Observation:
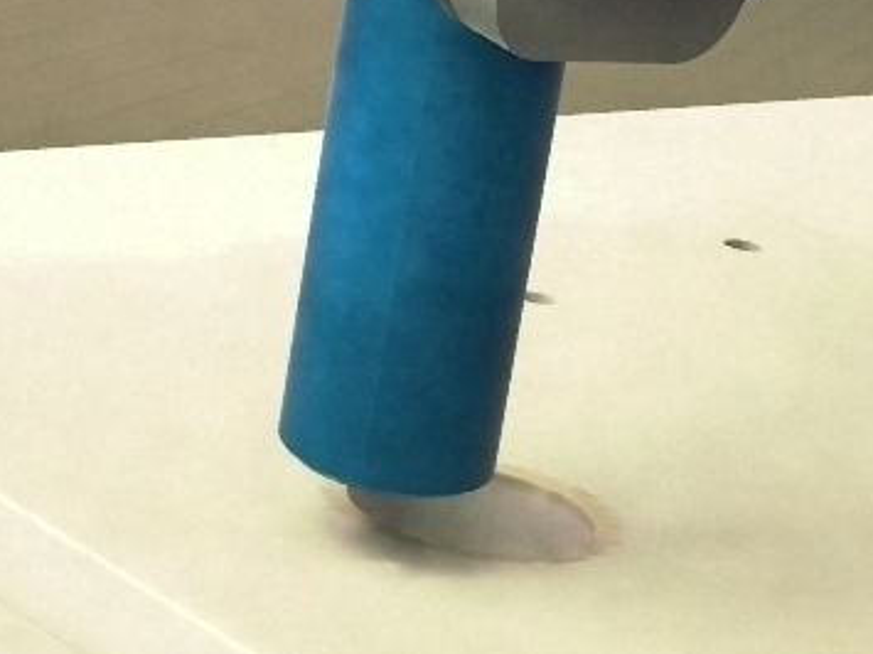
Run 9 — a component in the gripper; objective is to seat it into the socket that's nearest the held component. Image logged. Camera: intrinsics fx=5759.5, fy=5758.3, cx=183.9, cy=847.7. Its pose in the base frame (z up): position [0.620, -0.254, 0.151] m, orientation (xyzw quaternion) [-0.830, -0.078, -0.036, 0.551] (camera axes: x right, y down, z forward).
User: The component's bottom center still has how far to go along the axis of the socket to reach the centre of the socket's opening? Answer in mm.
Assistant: 5.7 mm
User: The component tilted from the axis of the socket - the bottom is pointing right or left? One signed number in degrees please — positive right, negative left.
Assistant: 0
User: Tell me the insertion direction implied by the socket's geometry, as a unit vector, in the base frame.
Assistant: [0.00, 0.00, -1.00]
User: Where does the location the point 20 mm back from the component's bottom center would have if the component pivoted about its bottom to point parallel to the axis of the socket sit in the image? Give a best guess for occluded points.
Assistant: (431, 185)
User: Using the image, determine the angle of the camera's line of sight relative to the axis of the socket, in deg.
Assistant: 71
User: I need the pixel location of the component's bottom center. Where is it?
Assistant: (384, 459)
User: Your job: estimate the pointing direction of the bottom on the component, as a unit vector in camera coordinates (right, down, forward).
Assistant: [-0.14, 0.90, 0.42]
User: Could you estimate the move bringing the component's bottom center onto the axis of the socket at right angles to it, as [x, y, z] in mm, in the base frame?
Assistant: [6.7, 9.5, 0.0]
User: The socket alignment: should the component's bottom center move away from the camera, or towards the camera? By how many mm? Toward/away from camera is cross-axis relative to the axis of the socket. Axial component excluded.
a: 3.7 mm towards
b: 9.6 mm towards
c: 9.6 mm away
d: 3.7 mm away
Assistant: c
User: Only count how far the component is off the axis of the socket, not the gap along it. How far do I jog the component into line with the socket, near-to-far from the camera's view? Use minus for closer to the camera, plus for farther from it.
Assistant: +9.6 mm
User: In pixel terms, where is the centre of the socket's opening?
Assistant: (472, 506)
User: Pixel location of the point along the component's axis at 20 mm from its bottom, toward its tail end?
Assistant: (430, 188)
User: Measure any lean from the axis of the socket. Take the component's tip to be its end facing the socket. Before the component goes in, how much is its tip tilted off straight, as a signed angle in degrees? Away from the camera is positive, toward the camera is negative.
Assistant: +2°
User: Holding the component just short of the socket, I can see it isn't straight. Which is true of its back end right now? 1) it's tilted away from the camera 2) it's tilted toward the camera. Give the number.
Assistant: 2
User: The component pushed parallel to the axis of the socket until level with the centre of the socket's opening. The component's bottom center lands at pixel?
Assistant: (371, 534)
